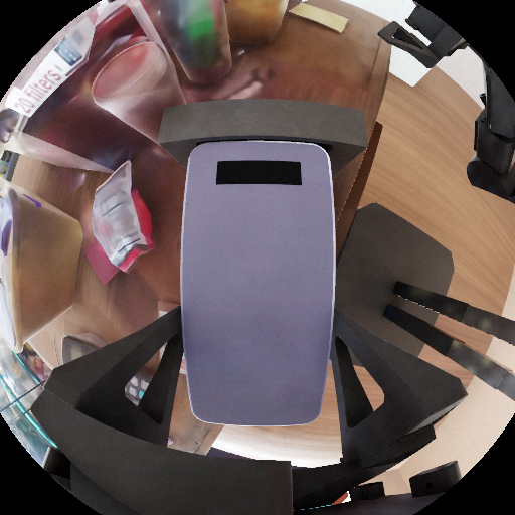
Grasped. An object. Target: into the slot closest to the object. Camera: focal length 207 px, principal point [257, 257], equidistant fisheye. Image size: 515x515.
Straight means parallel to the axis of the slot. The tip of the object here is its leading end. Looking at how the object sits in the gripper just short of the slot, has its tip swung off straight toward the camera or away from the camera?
Its tip has swung 6° away from the camera.
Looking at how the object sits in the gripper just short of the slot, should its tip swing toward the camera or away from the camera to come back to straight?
Its tip should swing 6° toward the camera.
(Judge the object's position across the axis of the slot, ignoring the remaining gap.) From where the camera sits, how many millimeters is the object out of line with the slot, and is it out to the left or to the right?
3 mm, to the left
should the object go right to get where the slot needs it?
yes
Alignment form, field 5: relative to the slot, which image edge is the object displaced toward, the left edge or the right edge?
Left edge
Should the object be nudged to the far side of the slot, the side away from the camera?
Yes
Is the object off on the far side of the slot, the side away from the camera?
No
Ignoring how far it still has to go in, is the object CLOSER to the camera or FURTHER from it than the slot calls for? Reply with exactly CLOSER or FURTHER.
CLOSER
